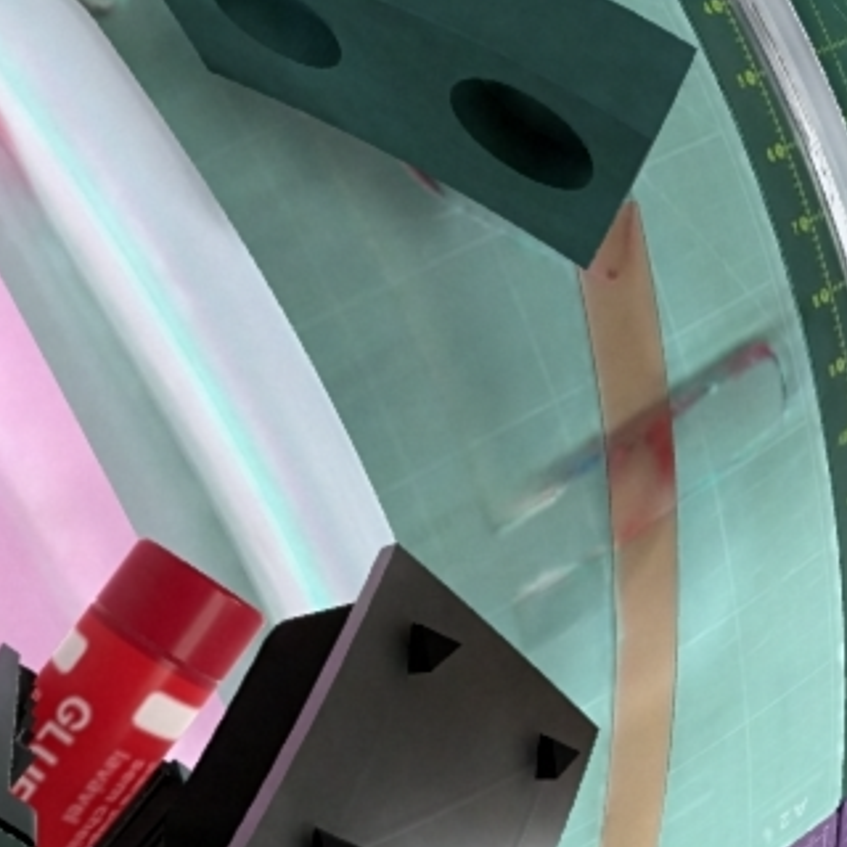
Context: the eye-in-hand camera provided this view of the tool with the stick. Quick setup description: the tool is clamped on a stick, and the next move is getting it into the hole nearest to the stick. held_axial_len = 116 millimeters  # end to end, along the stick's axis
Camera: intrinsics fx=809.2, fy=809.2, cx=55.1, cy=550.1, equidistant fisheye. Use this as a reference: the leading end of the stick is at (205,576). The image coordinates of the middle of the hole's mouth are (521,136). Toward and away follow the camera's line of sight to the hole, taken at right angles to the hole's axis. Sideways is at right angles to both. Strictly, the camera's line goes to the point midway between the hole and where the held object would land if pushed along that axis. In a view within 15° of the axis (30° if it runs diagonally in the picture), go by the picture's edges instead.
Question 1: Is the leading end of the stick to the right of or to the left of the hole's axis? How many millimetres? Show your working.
Leading end at (205,576), hole at (521,136)
Gap along the axis ≈ 98.4 mm
Pushed straight in, it lands at (495,120)
Its miss has a component of 29.9 px to the left
Scale that way ≈ 5.7 px/mm
Offset = 29.9 / 5.7 = 5.2 mm
Answer: Left, 5.2 mm

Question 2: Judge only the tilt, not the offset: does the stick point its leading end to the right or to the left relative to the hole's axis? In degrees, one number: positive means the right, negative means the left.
-2

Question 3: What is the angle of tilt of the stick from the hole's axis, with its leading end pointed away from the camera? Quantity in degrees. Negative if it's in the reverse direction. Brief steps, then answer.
If it were straight, the stick would be seen about 102° from end-on
It's seen about 89° from end-on
Its rear end leans 102 - 89 = 13° nearer to the camera, so its leading end points further from the camera
Answer: +13

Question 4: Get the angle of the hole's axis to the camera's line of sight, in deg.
64°

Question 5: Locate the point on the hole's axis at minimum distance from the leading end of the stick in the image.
(229,593)

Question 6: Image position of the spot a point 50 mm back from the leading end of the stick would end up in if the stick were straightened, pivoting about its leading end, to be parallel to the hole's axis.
(59,778)
